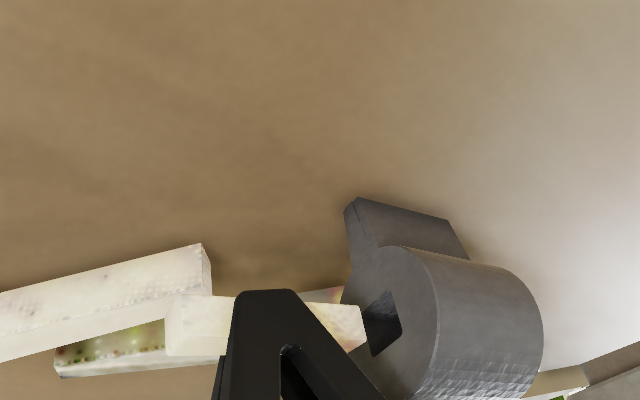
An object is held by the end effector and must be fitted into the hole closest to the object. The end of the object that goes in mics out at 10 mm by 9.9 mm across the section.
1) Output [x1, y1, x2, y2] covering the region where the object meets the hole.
[280, 260, 420, 400]
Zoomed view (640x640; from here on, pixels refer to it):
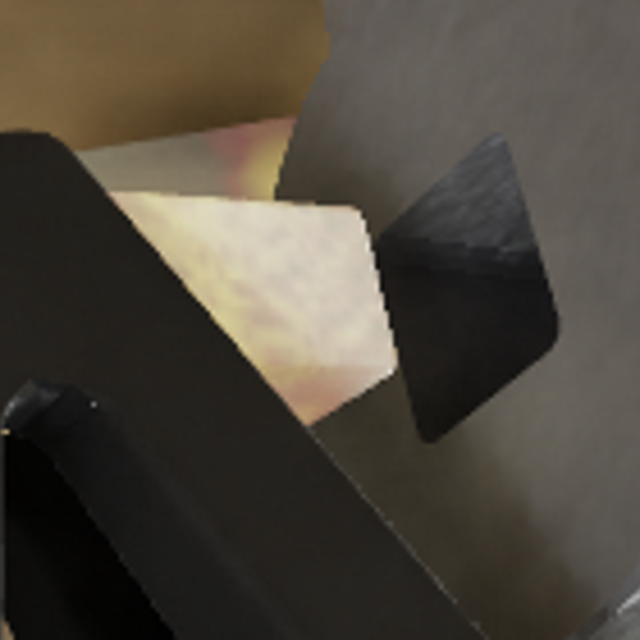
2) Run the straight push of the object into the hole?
Not yet. Swing the object's tail end 3.7° up in the image and 2.1° closer to the camera, pivoting on its leading end. Twist it 3.8° counterclockwise, as seen from its tail end. Move the object 2.3 mm up in the image and 1.3 mm closer to the camera. Then slide it straight in.
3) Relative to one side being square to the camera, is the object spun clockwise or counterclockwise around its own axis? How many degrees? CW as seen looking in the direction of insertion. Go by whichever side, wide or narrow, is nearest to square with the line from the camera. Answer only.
Counterclockwise, 23.9°
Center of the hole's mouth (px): [462, 288]
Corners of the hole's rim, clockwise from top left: [368, 238], [502, 124], [566, 344], [422, 451]
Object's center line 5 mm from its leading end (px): [269, 315]
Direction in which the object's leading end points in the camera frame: [0.86, 0.14, 0.49]
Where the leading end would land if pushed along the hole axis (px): [444, 328]
